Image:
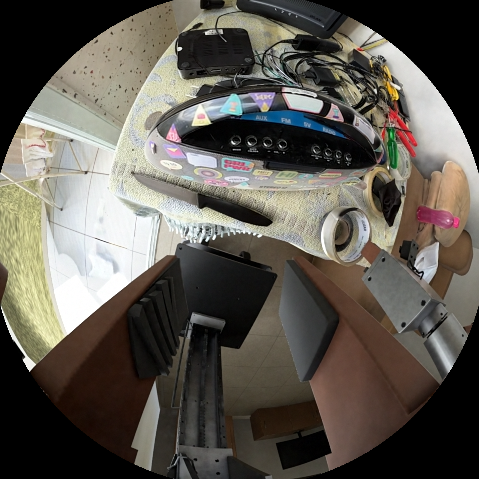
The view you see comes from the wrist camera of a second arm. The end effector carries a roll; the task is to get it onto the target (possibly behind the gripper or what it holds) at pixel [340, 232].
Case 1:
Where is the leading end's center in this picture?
(343, 233)
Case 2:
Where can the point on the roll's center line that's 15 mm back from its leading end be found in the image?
(348, 235)
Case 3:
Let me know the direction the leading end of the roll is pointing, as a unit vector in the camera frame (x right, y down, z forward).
[-0.13, -0.19, 0.97]
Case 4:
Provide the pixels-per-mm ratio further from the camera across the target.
0.4
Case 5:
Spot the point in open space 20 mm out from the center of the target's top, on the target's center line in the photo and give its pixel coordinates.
(347, 234)
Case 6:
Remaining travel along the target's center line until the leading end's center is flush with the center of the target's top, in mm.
Unclear at this size: probably 0 to 24 mm. A closer look would help.
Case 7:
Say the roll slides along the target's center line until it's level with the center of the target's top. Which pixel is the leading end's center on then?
(340, 232)
